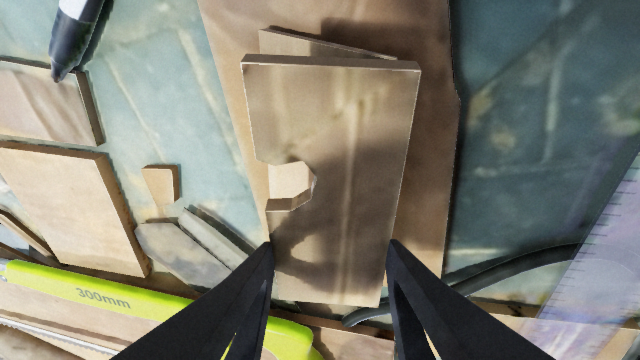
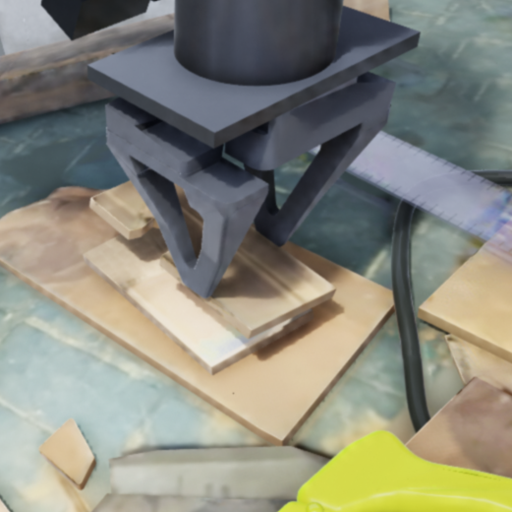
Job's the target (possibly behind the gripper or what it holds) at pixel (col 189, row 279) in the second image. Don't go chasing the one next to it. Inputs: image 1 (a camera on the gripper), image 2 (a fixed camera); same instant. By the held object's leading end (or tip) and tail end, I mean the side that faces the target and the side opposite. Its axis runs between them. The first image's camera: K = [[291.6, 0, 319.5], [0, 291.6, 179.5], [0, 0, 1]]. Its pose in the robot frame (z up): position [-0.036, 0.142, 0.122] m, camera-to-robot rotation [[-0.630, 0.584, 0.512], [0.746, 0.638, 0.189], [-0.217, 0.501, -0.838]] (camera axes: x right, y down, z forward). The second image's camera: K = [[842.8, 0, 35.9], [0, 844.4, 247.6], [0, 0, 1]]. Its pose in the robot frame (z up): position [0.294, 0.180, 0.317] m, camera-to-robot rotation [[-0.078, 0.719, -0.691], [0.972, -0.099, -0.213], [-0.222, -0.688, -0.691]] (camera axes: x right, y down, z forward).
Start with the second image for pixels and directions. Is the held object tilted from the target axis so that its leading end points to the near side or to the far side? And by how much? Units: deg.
near side, 3°

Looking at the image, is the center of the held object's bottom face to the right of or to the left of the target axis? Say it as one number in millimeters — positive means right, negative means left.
8.3

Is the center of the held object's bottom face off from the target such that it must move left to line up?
yes

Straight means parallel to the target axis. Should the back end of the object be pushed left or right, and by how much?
Left, 11°

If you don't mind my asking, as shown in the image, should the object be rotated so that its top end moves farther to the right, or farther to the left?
Its top end should move 11° farther to the left.

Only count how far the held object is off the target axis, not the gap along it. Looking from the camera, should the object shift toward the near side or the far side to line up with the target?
Far side

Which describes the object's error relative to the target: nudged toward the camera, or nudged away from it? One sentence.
It's nudged toward the camera.

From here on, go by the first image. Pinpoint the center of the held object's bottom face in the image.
[329, 208]

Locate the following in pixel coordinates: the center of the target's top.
[325, 167]

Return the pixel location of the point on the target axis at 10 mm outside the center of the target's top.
[320, 179]

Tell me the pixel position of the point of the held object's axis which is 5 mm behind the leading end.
[329, 217]

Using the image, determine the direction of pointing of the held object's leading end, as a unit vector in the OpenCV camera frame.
[0.03, -0.58, 0.81]

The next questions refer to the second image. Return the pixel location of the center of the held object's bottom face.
[203, 249]

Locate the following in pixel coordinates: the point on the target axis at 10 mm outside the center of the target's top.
[187, 265]

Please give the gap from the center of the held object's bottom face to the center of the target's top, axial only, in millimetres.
20.3 mm

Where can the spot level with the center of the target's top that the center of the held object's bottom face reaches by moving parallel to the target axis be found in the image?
[207, 279]

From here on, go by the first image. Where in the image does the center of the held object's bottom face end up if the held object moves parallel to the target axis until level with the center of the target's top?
[338, 181]
